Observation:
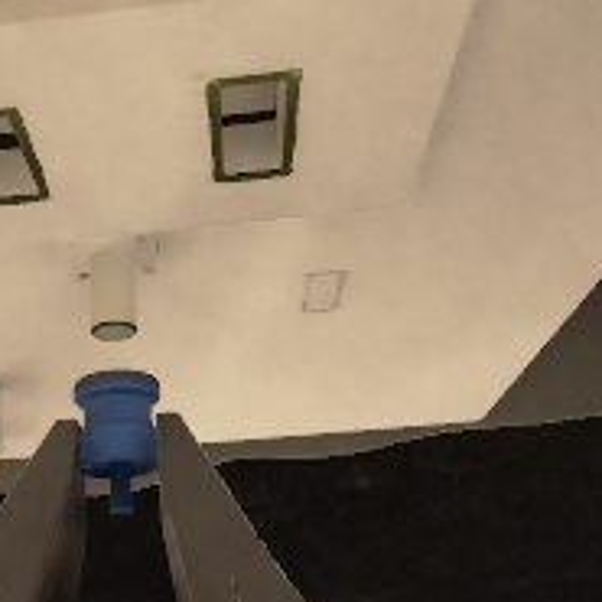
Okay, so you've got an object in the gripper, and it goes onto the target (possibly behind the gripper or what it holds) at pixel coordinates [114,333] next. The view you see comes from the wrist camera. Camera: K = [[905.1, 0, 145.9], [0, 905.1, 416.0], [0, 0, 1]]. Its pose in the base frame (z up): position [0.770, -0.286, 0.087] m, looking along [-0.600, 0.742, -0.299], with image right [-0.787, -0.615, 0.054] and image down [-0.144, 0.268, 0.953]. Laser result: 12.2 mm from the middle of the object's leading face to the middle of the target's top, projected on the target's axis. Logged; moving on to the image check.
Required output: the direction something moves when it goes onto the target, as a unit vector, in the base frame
[0.00, 0.00, -1.00]
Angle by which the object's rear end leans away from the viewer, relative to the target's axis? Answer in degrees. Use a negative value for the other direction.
-1
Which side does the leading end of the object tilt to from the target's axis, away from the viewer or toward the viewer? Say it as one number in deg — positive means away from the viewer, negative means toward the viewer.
1
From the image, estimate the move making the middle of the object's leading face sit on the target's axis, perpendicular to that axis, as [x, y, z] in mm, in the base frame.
[-4.5, 5.8, 0.0]
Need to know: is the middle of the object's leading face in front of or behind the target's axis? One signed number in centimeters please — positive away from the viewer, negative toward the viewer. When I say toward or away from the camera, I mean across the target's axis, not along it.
-0.73
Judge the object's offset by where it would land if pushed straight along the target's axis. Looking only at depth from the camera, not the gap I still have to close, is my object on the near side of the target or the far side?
It's on the near side.
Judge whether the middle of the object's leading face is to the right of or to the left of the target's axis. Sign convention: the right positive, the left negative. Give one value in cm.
-0.01
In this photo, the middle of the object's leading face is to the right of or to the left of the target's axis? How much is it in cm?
0.01 cm left
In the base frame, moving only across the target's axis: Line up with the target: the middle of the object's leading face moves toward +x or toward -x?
-x
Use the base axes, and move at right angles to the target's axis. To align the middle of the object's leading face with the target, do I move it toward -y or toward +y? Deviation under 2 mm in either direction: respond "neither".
+y
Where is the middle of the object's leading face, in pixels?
[116, 382]
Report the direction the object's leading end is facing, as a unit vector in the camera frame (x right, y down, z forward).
[-0.05, -0.95, 0.31]
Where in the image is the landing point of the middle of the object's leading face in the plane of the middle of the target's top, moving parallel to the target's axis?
[113, 316]
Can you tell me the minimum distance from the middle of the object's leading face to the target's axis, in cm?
0.73
